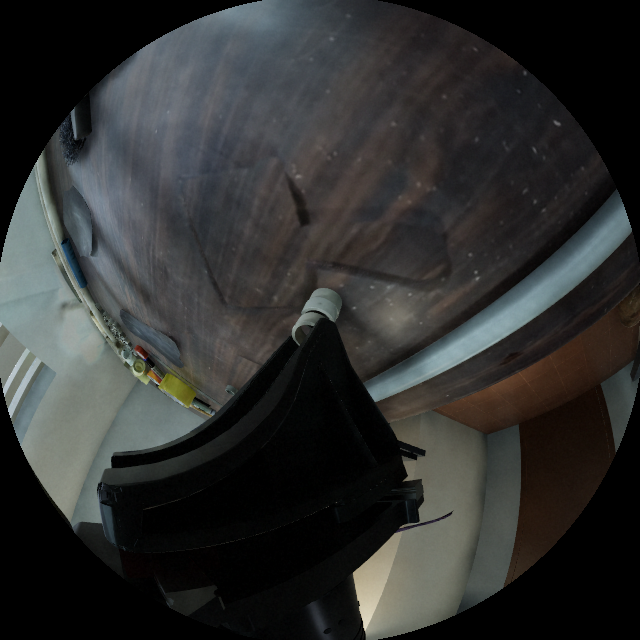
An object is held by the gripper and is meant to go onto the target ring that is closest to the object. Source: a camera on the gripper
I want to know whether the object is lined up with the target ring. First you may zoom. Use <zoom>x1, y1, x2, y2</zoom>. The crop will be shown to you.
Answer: <zoom>270, 270, 370, 370</zoom>
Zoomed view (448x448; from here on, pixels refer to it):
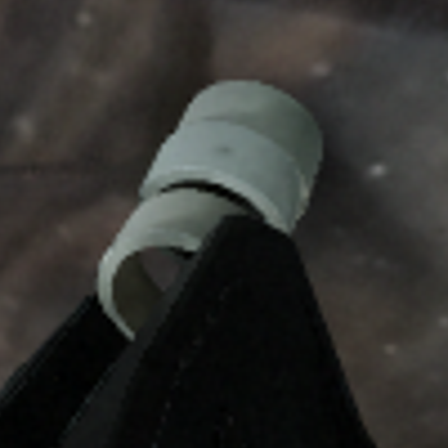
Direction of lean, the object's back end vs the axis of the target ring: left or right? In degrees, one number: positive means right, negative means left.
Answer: -4
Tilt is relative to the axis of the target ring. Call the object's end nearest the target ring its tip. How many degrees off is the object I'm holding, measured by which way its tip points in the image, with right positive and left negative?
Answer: 4°
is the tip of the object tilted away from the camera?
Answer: yes
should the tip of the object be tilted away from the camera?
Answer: no
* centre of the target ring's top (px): (210, 227)
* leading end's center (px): (199, 257)
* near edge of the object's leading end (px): (225, 197)
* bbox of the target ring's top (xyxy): [136, 168, 286, 280]
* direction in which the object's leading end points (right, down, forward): [0.27, -0.52, 0.81]
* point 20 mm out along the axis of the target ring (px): (163, 342)
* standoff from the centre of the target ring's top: 3.8 mm
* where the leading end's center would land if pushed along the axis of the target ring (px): (207, 237)
